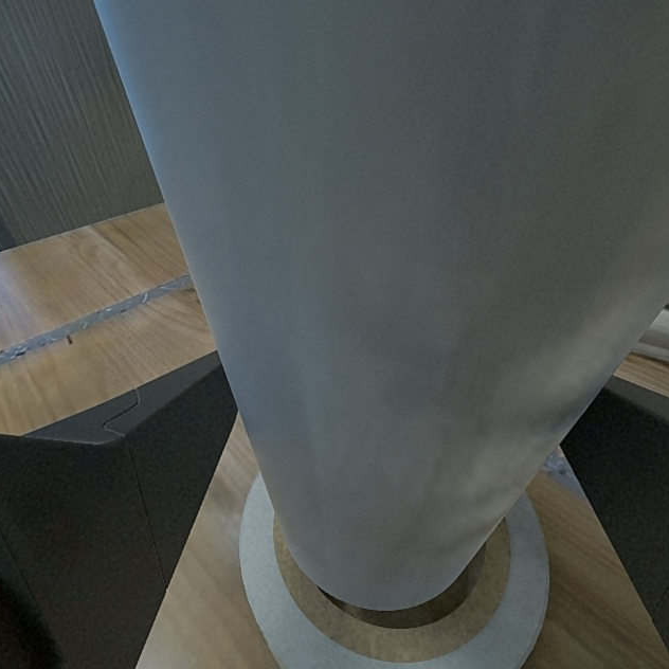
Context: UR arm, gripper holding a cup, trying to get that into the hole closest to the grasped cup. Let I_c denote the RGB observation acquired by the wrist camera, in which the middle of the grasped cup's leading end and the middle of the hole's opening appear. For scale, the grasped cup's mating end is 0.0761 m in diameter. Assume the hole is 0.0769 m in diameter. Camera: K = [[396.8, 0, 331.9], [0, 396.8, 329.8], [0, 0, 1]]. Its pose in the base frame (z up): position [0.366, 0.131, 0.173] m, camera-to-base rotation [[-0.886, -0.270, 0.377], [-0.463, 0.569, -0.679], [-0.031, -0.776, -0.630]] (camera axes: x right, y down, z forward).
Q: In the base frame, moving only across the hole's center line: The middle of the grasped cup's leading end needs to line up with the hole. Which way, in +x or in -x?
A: -x
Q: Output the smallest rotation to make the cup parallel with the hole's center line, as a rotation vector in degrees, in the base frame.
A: [-1, 1, 0]
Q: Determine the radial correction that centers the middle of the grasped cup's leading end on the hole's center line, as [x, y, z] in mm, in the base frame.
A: [-3.8, -6.5, 0.0]
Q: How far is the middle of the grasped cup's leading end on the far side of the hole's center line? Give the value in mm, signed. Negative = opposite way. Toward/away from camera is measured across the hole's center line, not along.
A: -5.1
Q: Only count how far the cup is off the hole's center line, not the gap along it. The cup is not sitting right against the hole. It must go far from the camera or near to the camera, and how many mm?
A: Far from the camera, by 5.1 mm.
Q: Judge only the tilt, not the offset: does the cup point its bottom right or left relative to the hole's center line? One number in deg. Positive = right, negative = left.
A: -1
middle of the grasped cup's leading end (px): [375, 498]
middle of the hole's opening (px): [388, 515]
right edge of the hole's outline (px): [485, 532]
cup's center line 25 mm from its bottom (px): [380, 460]
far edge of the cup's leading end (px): [384, 421]
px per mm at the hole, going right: 2.5
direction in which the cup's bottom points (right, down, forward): [0.01, 0.78, 0.63]
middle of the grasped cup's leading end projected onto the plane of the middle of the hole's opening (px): [373, 525]
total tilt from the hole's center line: 1 degree
